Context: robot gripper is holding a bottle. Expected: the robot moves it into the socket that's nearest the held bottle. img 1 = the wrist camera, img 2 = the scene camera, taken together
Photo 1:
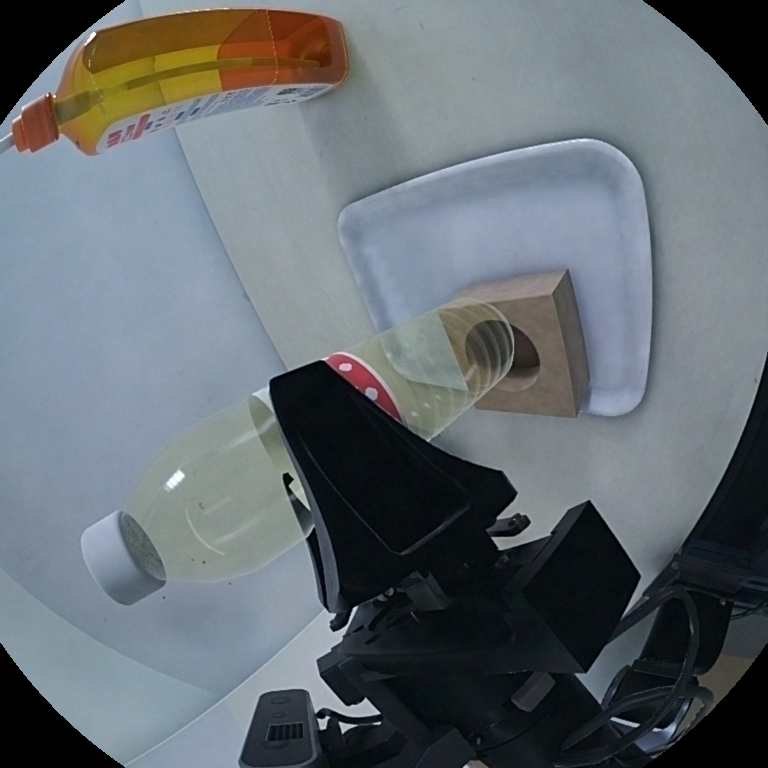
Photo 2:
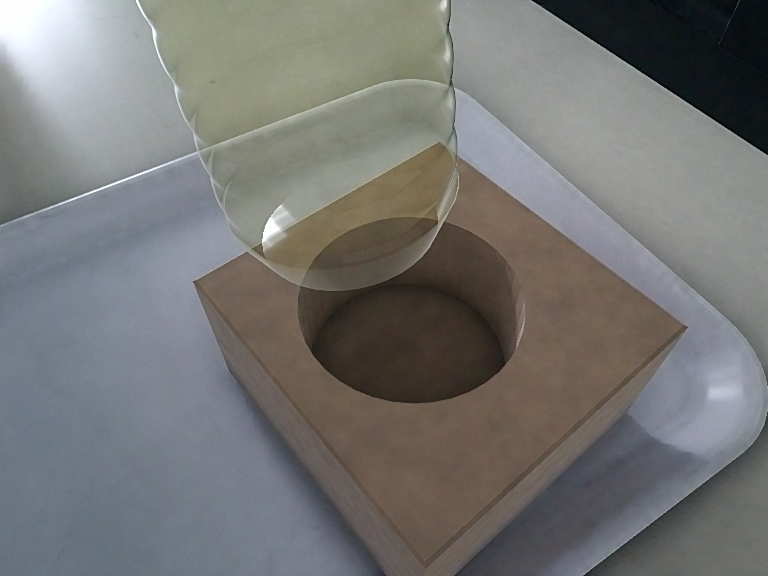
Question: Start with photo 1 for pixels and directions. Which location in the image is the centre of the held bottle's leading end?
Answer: (482, 336)
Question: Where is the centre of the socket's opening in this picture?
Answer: (501, 357)
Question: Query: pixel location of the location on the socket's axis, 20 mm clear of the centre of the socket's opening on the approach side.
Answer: (488, 374)
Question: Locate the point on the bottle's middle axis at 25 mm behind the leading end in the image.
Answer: (460, 350)
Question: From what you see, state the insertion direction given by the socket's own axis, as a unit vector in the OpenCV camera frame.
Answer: [0.64, -0.57, 0.51]
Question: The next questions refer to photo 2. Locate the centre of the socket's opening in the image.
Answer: (411, 299)
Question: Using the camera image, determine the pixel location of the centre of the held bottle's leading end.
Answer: (349, 226)
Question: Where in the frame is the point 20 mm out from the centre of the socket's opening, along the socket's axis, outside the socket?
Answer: (414, 246)
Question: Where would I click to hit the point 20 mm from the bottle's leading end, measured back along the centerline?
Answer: (334, 158)
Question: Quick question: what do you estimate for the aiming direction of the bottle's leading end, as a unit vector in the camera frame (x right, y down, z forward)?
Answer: [0.12, 0.68, 0.72]
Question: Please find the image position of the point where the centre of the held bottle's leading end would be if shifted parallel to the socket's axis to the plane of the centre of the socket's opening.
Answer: (351, 251)
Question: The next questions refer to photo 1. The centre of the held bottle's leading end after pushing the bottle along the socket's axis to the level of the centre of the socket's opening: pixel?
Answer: (489, 329)
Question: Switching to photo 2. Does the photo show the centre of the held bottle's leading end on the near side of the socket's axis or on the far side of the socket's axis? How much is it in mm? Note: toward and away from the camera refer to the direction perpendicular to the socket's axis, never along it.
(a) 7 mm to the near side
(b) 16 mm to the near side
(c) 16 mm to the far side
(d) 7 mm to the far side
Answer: c
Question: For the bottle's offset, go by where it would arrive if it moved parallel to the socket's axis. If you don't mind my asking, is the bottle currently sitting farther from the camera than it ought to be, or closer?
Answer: farther
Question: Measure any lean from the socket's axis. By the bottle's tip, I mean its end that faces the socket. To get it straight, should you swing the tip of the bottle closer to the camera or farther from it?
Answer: farther
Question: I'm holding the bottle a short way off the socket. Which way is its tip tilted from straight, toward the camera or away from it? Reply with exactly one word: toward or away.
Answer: toward
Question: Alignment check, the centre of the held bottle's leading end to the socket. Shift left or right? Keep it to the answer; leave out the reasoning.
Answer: right
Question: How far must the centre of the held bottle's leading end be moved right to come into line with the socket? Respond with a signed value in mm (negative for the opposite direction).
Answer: 15
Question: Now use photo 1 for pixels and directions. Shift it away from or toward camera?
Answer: Away
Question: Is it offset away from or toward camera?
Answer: Toward
